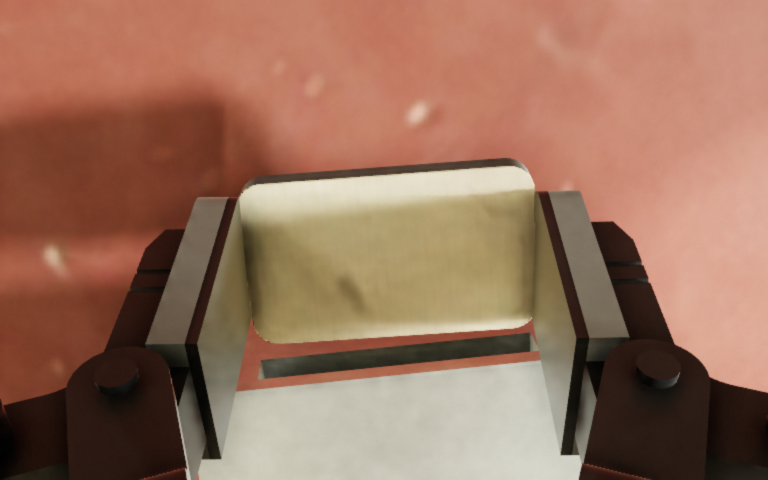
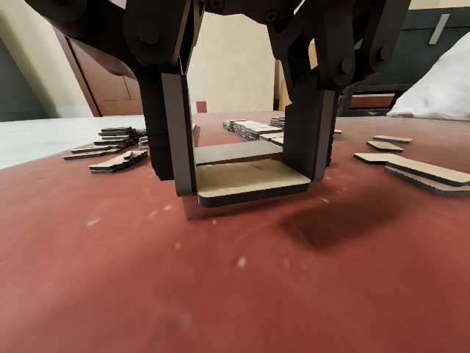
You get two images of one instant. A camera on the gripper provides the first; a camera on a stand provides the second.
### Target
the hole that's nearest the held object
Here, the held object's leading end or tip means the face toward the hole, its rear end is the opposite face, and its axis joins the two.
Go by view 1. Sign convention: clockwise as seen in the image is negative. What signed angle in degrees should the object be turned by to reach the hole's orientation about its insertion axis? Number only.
4

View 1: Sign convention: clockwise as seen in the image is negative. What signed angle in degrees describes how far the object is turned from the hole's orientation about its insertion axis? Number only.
-4

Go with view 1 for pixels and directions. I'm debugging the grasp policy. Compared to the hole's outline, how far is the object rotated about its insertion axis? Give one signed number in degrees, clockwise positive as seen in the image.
4°

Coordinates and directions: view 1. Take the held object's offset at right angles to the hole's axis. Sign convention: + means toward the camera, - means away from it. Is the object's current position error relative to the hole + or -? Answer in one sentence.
The error is +.

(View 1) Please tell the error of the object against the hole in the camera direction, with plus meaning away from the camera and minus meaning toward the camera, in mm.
-5 mm
